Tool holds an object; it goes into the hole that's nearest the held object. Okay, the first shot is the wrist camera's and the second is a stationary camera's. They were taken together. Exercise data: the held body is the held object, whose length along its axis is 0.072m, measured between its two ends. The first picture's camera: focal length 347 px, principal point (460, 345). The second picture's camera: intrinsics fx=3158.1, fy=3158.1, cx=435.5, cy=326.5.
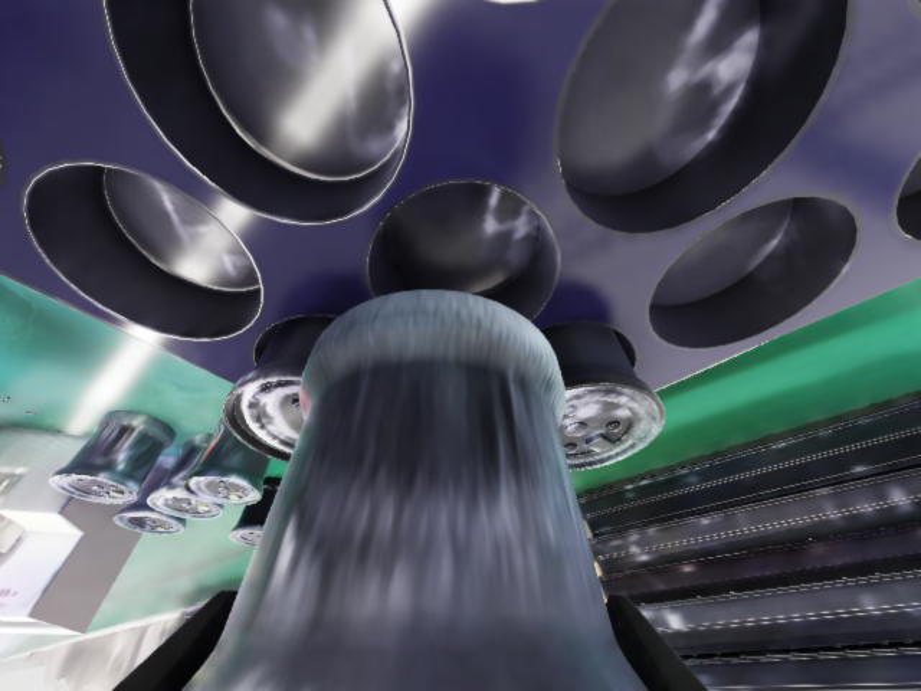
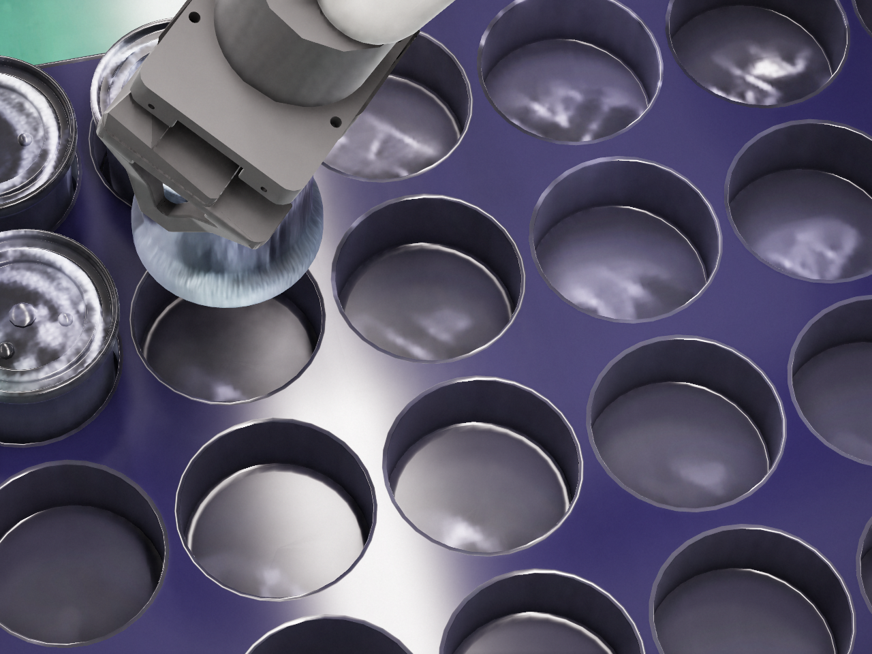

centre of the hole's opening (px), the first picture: (462, 278)
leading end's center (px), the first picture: (436, 385)
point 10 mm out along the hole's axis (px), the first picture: (462, 293)
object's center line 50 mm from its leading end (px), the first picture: (426, 588)
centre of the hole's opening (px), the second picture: (228, 317)
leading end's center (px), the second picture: (228, 227)
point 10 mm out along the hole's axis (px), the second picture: (227, 304)
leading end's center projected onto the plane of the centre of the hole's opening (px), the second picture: (231, 297)
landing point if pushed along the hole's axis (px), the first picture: (440, 285)
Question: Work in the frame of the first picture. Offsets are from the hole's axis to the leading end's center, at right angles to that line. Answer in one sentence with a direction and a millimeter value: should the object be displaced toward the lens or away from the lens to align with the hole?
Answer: It should be displaced 4 mm toward the lens.
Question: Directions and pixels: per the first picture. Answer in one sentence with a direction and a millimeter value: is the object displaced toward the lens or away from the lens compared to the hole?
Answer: It is displaced 4 mm away from the lens.
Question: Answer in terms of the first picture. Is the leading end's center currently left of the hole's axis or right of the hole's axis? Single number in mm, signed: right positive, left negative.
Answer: -8
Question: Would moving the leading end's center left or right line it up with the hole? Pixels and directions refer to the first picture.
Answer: right
